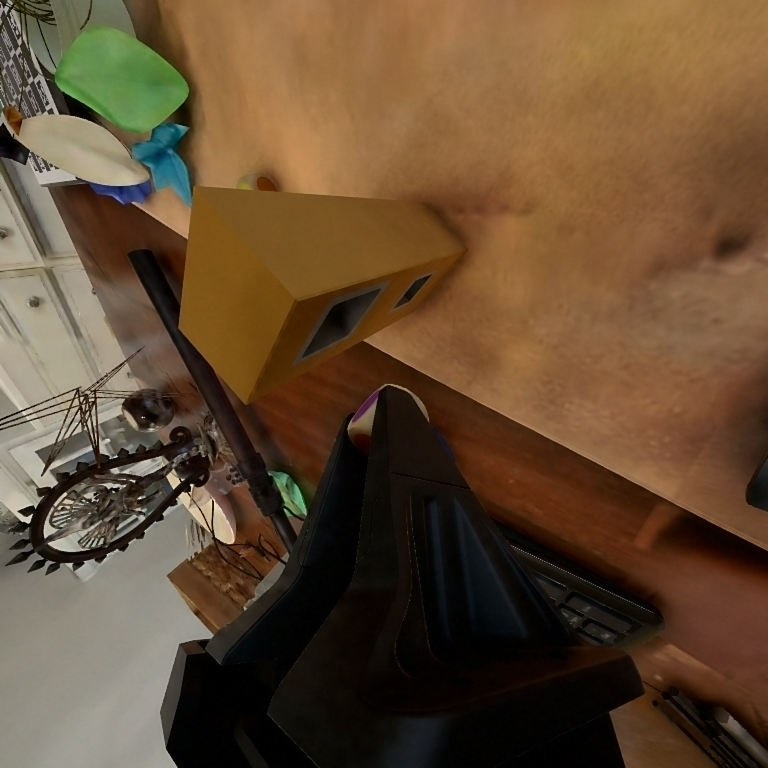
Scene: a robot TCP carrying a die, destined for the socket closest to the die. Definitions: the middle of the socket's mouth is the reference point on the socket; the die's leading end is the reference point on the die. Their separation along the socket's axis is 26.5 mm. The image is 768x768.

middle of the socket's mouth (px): [342, 322]
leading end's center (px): [366, 405]
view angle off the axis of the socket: 74°
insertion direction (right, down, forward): [-0.67, -0.74, 0.04]
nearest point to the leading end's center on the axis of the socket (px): [393, 380]
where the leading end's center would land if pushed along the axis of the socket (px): [316, 349]
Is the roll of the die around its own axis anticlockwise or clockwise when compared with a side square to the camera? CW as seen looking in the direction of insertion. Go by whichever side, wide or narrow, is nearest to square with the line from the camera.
clockwise
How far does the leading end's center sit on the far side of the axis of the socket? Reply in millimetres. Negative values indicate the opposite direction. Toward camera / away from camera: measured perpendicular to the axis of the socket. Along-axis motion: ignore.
+4.2
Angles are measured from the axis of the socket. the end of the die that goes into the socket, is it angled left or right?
left
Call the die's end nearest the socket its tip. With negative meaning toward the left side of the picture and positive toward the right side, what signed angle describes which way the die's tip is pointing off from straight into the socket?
-6°
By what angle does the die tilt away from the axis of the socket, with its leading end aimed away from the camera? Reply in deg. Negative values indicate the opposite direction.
-10
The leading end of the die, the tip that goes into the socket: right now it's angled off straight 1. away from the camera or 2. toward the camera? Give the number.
2
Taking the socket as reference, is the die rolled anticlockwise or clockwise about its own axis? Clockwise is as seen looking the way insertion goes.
anticlockwise
